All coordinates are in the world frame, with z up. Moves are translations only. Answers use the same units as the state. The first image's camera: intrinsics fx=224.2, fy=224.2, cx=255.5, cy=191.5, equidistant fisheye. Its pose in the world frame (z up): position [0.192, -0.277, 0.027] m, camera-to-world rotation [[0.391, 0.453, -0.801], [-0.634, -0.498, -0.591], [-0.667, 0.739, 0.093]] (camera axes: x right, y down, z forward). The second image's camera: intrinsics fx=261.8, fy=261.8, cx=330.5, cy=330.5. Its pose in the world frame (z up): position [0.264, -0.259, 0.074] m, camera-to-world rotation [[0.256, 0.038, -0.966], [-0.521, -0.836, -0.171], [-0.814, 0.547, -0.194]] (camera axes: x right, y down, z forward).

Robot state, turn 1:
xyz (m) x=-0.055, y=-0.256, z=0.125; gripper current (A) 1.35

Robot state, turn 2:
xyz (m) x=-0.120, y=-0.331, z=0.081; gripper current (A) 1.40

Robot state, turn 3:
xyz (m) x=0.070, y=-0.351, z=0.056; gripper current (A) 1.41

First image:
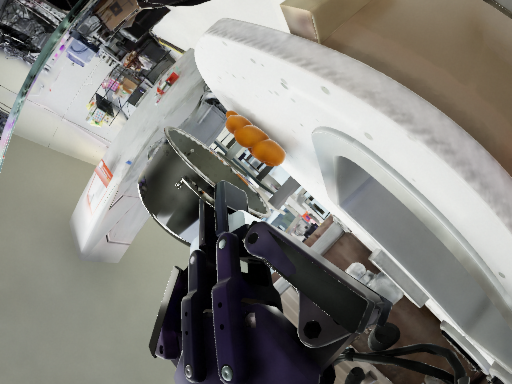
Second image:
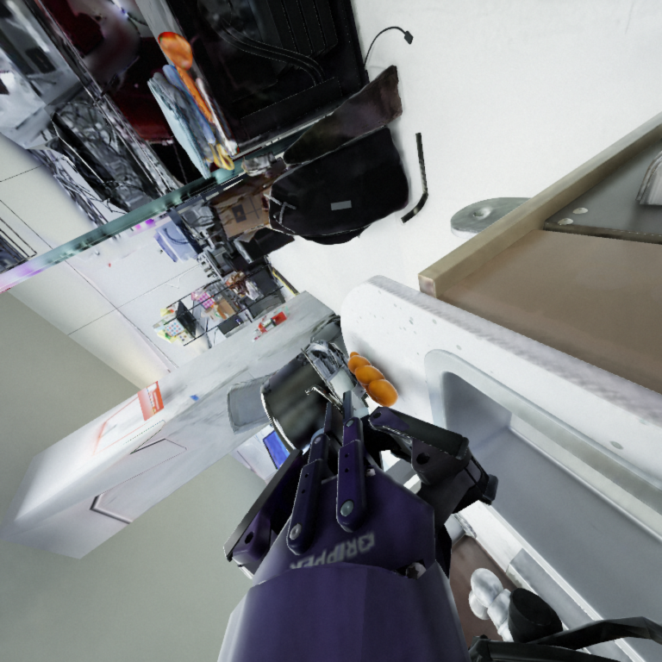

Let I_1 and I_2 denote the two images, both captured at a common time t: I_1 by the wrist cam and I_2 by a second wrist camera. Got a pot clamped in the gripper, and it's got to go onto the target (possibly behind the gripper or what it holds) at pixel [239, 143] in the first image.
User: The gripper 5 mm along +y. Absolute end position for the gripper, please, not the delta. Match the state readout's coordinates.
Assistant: x=0.070, y=-0.346, z=0.056
